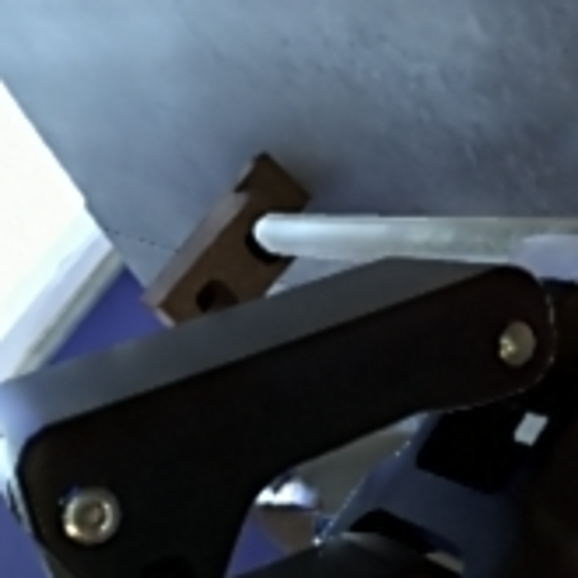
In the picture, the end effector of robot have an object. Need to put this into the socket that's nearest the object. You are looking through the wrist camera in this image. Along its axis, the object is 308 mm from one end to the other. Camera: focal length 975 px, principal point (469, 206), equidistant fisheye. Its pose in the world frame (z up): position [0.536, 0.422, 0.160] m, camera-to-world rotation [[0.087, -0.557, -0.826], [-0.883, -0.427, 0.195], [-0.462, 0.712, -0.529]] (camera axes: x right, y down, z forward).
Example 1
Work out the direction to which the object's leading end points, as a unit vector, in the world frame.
[-0.74, 0.66, -0.15]
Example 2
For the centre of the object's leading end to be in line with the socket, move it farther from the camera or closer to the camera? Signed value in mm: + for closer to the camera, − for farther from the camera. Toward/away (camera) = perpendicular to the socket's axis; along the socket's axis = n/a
-5.1
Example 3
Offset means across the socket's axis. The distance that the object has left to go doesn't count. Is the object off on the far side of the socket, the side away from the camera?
No
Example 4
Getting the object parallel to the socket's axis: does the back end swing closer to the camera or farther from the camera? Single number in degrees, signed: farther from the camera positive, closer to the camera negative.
-6.1
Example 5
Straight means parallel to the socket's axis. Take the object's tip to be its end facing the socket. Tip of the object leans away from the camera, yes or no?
No
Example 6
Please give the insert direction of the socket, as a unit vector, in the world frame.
[-0.79, 0.58, -0.21]
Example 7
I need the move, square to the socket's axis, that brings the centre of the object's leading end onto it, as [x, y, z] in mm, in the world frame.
[-3.1, -4.7, -1.4]
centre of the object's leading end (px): (271, 234)
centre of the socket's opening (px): (266, 243)
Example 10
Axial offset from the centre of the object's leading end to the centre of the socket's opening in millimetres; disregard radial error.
Hard to tell at this size: probably 5 to 37 mm. A closer look would settle it.
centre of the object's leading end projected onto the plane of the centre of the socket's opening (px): (250, 234)
